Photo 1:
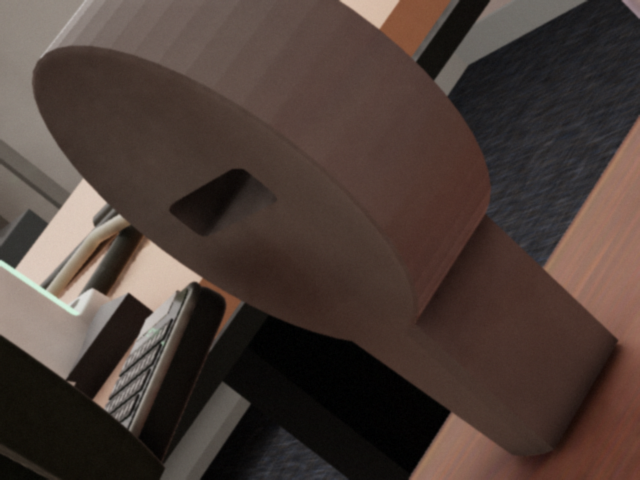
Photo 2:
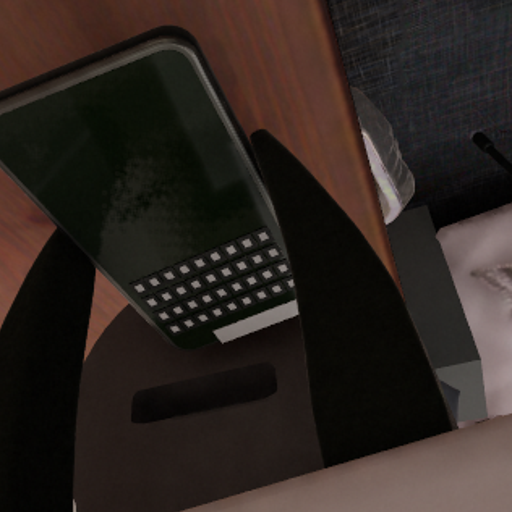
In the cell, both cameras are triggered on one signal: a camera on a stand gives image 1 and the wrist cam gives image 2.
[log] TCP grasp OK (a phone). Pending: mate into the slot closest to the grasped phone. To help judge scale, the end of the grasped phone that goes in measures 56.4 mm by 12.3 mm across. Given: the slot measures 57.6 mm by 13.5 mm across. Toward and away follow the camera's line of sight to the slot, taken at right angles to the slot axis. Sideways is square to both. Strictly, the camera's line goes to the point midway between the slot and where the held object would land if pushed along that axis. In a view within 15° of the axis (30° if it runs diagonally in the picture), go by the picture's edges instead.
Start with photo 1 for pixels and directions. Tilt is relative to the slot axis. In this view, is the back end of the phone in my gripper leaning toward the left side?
No
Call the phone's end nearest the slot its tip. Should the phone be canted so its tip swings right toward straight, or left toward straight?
Right
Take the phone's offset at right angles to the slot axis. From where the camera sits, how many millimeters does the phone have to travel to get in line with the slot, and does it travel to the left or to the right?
8.2 mm, to the left
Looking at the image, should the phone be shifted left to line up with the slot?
Yes
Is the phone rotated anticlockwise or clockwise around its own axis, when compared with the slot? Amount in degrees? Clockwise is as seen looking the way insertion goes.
anticlockwise, 6 degrees
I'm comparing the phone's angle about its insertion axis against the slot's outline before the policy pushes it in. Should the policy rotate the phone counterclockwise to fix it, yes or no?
No.
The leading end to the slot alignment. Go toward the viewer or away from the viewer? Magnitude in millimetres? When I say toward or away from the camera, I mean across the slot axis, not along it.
toward, 30.0 mm
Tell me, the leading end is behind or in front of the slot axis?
behind
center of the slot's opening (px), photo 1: (220, 203)
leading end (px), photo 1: (185, 306)
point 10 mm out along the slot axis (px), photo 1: (198, 233)
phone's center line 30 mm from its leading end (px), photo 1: (143, 405)
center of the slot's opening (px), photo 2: (201, 393)
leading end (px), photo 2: (252, 320)
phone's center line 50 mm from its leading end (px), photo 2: (177, 221)
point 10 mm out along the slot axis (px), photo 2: (189, 383)
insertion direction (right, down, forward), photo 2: [0.38, 0.56, 0.74]
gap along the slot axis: 18.5 mm
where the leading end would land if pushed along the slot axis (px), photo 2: (270, 343)
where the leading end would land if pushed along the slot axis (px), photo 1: (223, 253)
